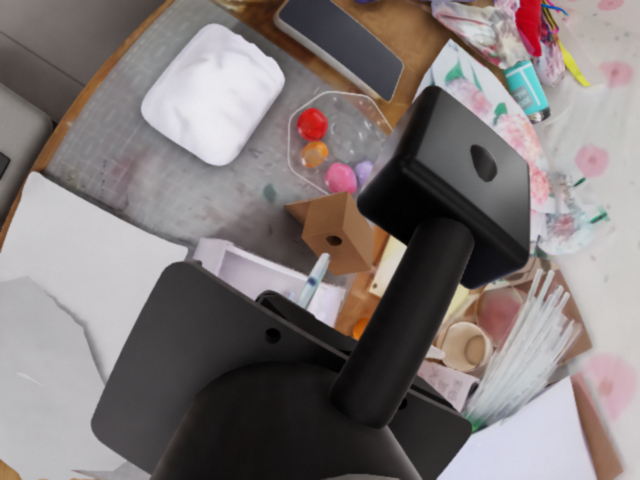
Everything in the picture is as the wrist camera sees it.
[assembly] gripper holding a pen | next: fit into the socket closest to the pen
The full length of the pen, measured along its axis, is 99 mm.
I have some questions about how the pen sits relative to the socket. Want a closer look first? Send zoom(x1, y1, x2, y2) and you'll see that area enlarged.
zoom(290, 200, 390, 300)
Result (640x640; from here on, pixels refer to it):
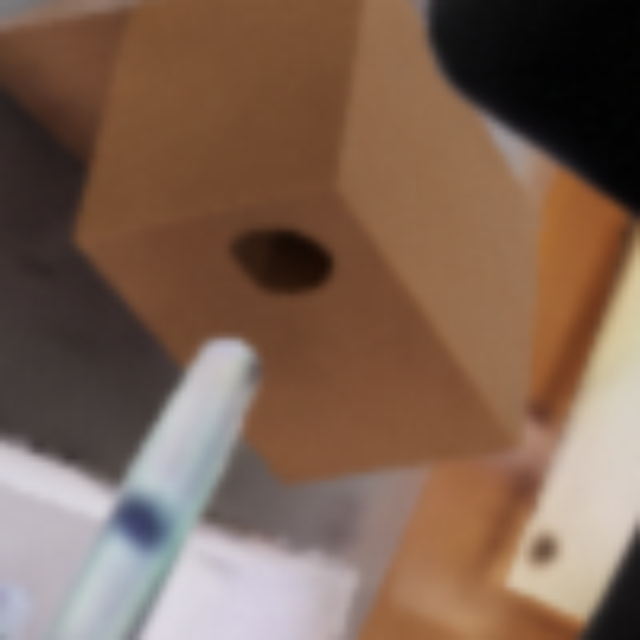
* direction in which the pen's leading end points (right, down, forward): [0.38, -0.69, 0.61]
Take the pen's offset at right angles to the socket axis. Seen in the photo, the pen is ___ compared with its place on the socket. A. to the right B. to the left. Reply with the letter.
B
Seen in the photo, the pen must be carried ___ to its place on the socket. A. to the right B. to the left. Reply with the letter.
A
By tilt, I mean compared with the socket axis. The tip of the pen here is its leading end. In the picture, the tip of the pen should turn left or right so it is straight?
left
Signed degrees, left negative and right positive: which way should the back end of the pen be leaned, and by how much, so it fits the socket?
+13°
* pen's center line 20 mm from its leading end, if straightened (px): (207, 514)
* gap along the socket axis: 8.3 mm
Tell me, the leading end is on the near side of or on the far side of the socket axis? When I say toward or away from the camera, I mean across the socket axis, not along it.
far side
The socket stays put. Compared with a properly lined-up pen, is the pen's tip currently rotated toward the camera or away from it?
The tip is rotated 3° away from the camera.
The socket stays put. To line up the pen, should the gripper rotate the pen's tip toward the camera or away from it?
Rotate the tip 3° toward the camera.
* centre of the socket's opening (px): (279, 261)
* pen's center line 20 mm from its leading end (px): (163, 496)
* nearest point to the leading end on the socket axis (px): (268, 325)
